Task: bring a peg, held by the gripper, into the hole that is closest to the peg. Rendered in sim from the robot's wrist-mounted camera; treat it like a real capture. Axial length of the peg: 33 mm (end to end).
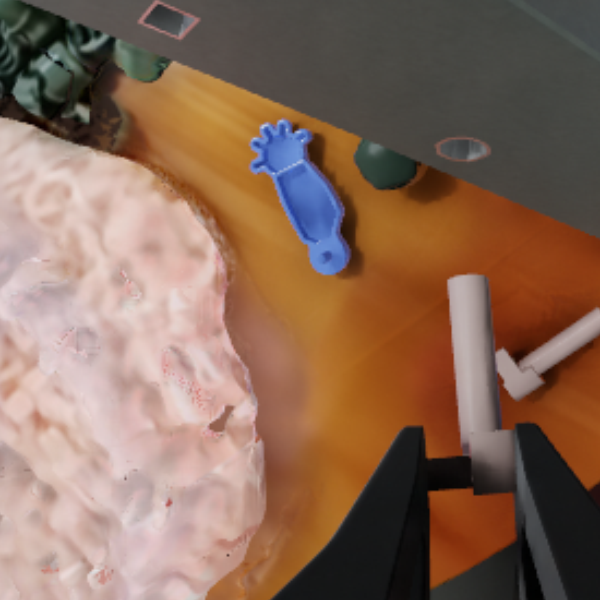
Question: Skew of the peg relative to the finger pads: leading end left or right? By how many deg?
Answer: 3° left
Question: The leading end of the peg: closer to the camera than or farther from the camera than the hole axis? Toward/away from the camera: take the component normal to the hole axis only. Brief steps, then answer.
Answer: Leading end at (467, 279), hole at (462, 149)
Gap along the axis ≈ 23.1 mm
Pushed straight in, it lands at (474, 144)
Its miss has a component of 6.2 px closer to the camera
Scale that way ≈ 2.62 px/mm
Offset = 6.2 / 2.62 = 2.4 mm
Answer: Closer
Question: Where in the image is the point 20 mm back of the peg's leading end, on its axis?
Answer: (478, 409)
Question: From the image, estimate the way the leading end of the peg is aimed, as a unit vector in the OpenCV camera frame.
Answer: [-0.08, -0.95, 0.32]
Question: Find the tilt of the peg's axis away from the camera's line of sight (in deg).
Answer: 75
